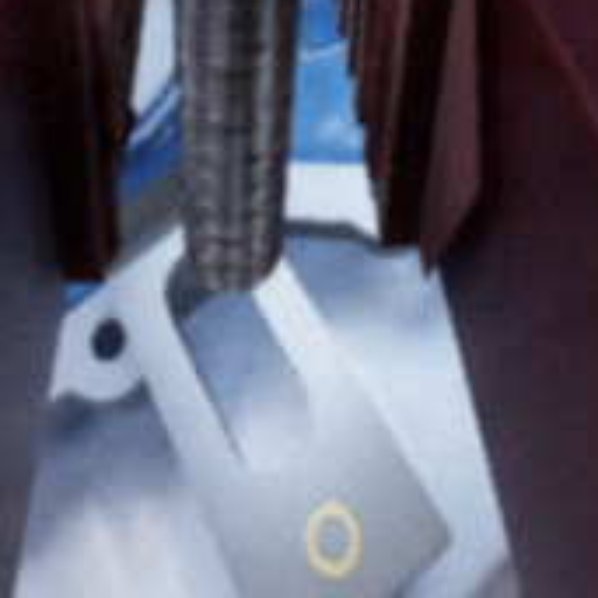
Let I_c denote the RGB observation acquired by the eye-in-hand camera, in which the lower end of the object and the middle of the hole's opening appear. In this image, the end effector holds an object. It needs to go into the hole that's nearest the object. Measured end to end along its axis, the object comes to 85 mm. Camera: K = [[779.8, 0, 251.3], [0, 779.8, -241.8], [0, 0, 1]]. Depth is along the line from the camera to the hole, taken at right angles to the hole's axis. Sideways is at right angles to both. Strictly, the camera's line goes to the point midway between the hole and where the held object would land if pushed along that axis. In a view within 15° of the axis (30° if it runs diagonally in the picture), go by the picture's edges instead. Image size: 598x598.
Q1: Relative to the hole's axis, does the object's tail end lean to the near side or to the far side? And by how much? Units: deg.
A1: 1° to the far side

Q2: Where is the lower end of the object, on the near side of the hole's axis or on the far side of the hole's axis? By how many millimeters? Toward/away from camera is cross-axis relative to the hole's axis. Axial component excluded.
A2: 17.4 mm to the near side

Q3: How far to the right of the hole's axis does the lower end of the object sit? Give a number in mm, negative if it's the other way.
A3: 8.7

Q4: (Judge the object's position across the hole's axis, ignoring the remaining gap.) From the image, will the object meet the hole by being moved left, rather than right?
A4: Yes

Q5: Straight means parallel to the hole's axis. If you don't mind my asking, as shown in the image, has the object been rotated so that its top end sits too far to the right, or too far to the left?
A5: Its top end sits 13° too far to the right.

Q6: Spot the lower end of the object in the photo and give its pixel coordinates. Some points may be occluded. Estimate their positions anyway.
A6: (233, 239)

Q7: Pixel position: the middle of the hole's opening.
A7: (234, 349)

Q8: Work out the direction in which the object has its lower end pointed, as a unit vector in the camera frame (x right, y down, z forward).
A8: [-0.02, 0.86, 0.51]

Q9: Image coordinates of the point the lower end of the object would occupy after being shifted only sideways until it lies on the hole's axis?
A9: (133, 177)

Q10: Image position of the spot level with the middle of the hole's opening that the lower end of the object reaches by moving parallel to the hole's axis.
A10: (307, 401)

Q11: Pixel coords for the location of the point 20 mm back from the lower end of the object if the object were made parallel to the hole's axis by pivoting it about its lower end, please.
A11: (206, 179)
